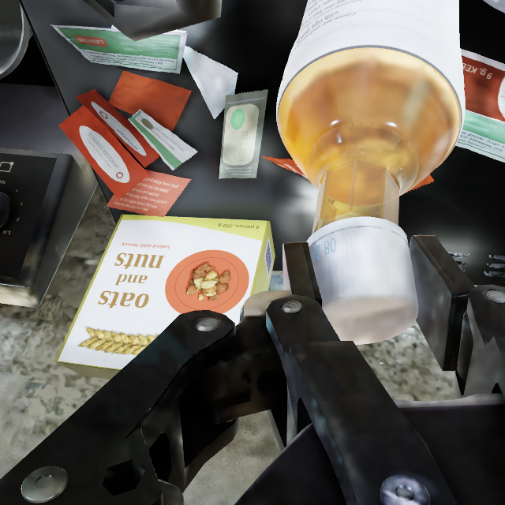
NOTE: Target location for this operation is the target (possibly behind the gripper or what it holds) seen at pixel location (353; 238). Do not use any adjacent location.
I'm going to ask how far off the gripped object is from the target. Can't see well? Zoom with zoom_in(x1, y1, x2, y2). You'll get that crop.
zoom_in(260, 160, 440, 340)
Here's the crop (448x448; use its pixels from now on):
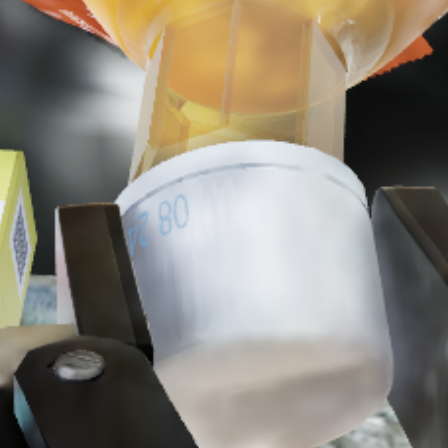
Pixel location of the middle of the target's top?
(231, 194)
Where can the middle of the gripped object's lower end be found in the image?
(235, 222)
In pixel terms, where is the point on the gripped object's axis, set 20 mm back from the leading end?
(254, 367)
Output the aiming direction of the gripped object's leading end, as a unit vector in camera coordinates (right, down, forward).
[-0.01, -0.81, 0.59]
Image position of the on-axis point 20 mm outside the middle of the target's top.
(220, 328)
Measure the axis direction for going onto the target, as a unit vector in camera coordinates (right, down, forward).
[0.17, -0.77, 0.62]
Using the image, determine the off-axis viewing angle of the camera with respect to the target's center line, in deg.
49°
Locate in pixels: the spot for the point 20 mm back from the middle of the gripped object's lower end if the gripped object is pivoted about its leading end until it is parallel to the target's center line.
(224, 360)
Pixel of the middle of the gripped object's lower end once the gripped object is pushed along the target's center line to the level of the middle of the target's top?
(237, 194)
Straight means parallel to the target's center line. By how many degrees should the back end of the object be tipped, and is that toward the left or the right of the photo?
10°, toward the left.
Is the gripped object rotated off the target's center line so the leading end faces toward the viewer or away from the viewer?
Toward
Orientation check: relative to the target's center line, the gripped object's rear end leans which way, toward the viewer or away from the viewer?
Away
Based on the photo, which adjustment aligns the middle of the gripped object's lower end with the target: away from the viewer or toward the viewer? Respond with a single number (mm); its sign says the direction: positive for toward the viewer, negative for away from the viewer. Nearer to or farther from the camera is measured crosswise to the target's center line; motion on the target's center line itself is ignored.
-0.1
